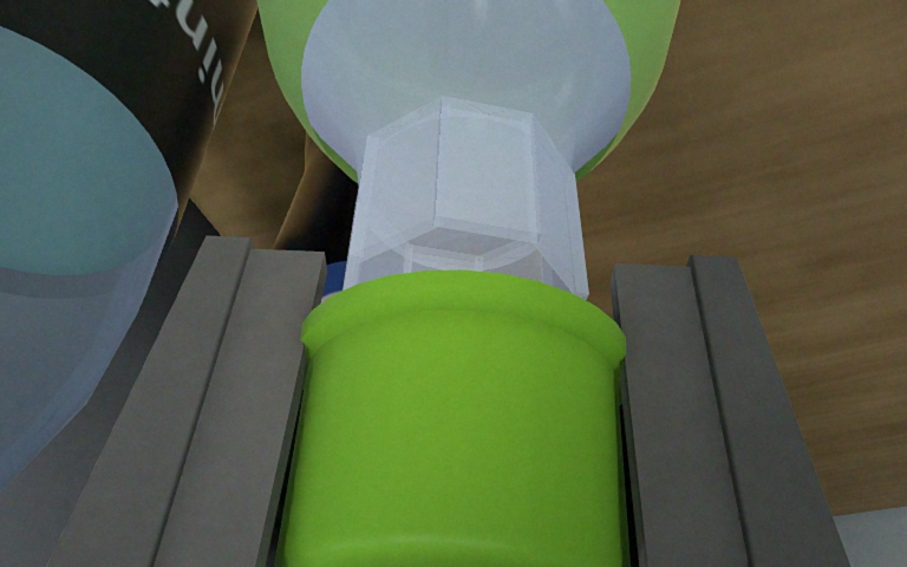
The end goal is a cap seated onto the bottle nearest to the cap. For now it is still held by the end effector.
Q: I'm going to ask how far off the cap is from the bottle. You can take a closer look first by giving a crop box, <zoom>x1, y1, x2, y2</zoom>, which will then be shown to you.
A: <zoom>160, 57, 670, 567</zoom>
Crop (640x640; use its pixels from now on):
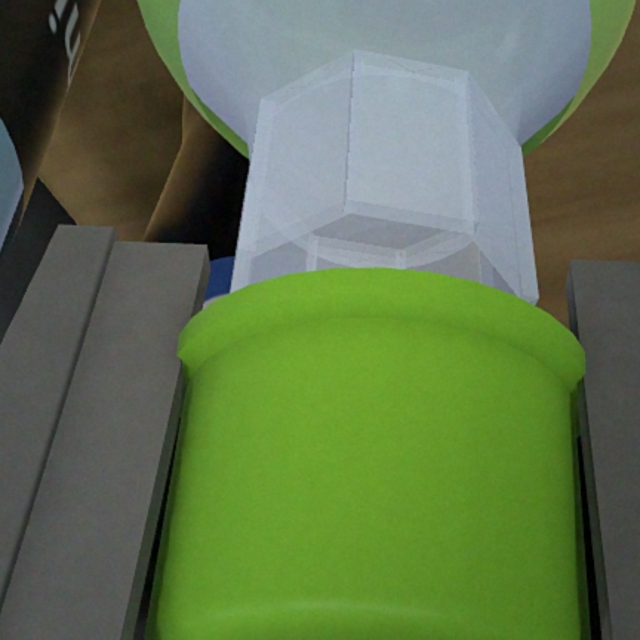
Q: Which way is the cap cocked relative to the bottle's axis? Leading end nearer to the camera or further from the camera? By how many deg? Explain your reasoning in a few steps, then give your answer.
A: If it were straight, the cap would be seen about 53° from end-on
It's seen about 62° from end-on
Its back end leans 62 - 53 = 9° further from the camera, so its leading end points nearer to the camera
=> 9 degrees nearer
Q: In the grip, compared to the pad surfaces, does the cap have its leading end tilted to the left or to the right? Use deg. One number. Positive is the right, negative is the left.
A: 0
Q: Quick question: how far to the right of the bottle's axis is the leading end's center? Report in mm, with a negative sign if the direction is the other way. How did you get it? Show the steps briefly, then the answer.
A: Leading end at x=380, y=386, bottle at x=378, y=314
Gap along the axis ≈ 7.8 mm
Pushed straight on, it lands at x=381, y=311
Its miss has a component of 3.5 px to the right
Scale that way ≈ 11.79 px/mm
Offset = 3.5 / 11.79 = 0.3 mm
=> 0.3
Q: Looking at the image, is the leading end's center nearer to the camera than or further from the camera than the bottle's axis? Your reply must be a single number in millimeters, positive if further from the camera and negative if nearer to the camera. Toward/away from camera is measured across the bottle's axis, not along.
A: -0.5
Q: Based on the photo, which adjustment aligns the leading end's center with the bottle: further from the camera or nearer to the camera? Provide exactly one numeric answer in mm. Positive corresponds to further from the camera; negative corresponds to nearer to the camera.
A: 0.5
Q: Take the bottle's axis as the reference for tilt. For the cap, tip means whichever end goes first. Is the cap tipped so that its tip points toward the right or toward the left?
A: Its tip points toward the right.
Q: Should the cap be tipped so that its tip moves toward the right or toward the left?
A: Its tip should move toward the left.
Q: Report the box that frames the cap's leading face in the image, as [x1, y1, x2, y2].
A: [173, 268, 592, 470]
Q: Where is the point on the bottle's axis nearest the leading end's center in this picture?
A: x=376, y=389
